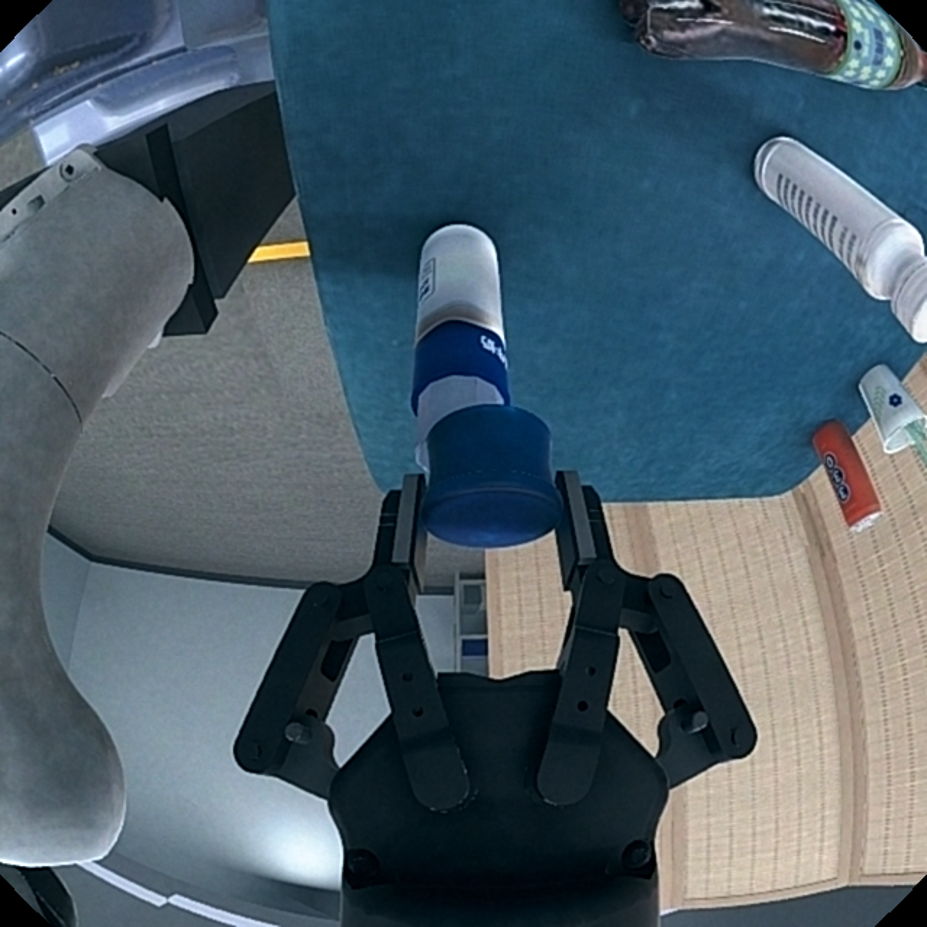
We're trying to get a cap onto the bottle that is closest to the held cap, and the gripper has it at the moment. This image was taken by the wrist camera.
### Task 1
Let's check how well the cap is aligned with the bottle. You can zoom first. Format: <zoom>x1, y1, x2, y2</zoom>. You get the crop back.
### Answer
<zoom>350, 240, 670, 560</zoom>
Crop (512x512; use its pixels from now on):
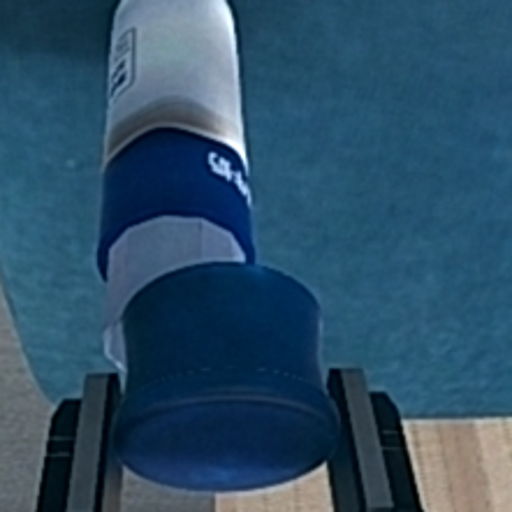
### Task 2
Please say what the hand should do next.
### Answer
Move the cap 11.2 mm left and 20.3 mm away from the camera. Then guide it straight on.
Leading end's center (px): (221, 326)
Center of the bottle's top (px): (177, 345)
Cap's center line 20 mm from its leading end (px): (224, 401)
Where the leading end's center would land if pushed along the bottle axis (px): (219, 297)
